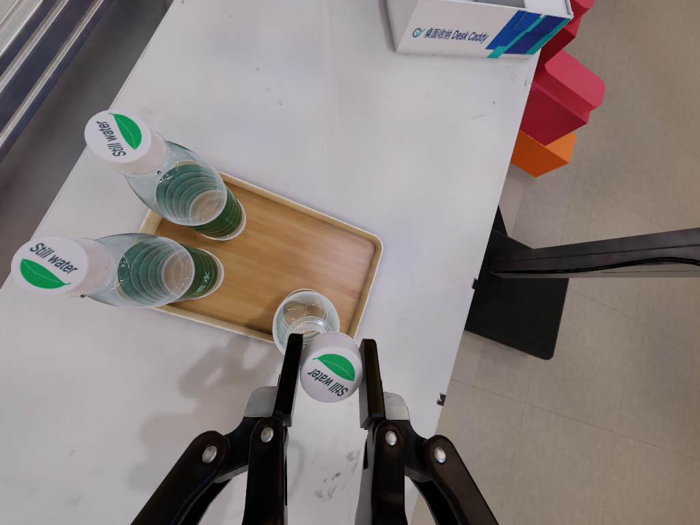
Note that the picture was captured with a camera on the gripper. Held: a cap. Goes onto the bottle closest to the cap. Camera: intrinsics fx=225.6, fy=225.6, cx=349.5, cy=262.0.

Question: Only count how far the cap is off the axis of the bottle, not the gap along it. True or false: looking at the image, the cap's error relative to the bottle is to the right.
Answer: True

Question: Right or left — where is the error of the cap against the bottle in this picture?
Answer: Right

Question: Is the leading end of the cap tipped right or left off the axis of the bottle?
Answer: Right

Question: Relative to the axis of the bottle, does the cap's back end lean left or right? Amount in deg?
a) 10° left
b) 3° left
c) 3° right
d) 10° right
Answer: a

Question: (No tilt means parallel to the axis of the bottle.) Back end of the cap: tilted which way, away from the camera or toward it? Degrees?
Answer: Away from the camera, 11°

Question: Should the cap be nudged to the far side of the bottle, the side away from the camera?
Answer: No
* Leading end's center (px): (331, 358)
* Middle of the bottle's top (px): (310, 347)
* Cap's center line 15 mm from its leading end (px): (331, 375)
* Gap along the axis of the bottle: 18.8 mm
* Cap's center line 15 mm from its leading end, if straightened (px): (335, 368)
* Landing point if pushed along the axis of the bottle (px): (327, 348)
